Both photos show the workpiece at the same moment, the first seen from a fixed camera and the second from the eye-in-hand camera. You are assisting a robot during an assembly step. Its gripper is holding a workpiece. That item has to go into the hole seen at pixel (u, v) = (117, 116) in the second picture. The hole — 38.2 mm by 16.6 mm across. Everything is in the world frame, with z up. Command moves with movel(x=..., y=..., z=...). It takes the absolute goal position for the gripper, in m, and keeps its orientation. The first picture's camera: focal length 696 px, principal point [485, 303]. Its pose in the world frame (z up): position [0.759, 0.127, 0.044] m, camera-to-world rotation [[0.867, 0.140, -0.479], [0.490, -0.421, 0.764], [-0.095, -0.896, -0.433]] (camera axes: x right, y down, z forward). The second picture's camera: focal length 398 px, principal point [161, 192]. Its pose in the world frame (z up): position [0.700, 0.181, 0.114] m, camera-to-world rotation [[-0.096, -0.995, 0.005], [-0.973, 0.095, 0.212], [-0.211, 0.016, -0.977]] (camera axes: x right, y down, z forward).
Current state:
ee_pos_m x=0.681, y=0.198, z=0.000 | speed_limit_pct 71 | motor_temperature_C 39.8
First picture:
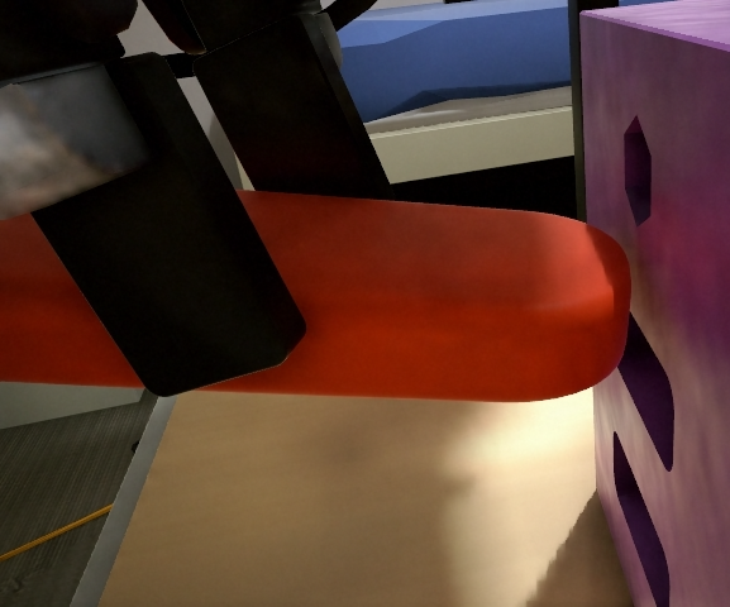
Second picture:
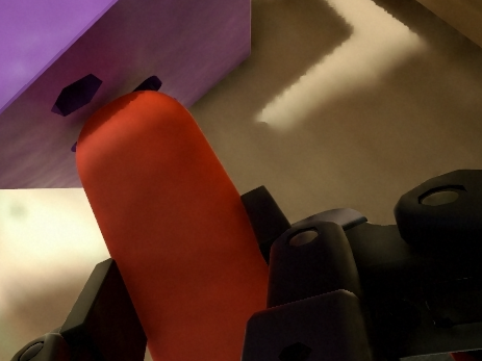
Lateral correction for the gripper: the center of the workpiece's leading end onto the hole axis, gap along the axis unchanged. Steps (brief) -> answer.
Now at x=0.681, y=0.198, z=0.000
Move by x=-0.002, y=0.003, z=-0.014
x: 0.681 - 0.002 = 0.679
y: 0.198 + 0.003 = 0.201
z: 0.000 - 0.014 = -0.014
So: movel(x=0.679, y=0.201, z=-0.014)
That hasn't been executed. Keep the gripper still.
movel(x=0.681, y=0.198, z=0.000)
